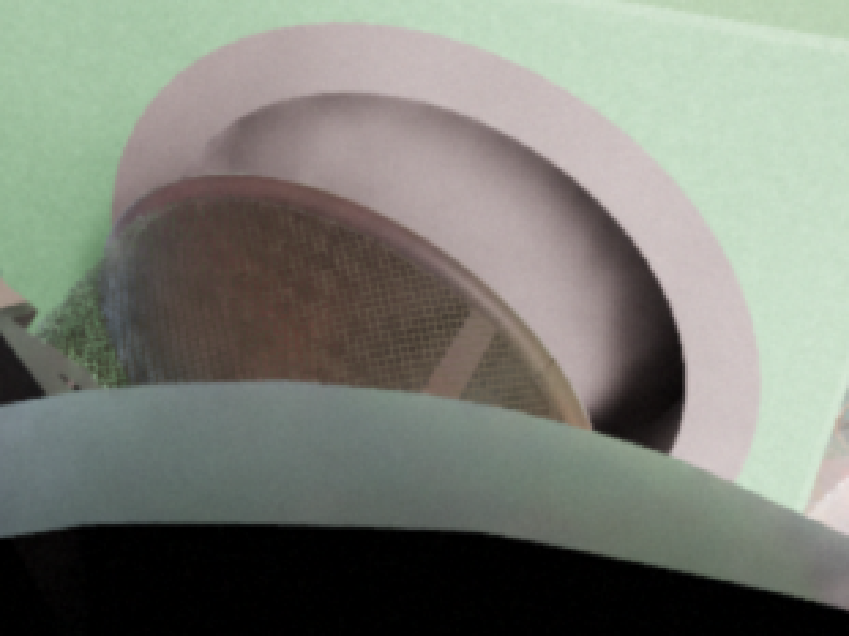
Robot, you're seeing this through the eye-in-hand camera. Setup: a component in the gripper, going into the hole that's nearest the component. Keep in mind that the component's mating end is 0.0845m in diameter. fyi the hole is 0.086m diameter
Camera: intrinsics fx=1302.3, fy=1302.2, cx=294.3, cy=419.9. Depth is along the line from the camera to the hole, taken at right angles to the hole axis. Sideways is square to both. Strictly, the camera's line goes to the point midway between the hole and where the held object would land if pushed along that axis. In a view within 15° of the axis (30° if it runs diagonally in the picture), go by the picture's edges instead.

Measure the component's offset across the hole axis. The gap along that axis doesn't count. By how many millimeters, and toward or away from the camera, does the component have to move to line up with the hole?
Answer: 3.5 mm toward the camera.
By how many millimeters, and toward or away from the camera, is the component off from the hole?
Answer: 3.5 mm away from the camera.
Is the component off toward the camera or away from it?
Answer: away
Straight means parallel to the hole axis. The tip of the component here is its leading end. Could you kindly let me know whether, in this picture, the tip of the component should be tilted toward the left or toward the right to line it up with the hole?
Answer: The tip should be tilted toward the left.
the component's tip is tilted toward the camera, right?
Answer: yes
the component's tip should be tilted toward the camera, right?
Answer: no
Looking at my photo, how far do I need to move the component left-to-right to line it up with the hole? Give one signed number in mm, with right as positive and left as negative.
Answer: +3.9 mm
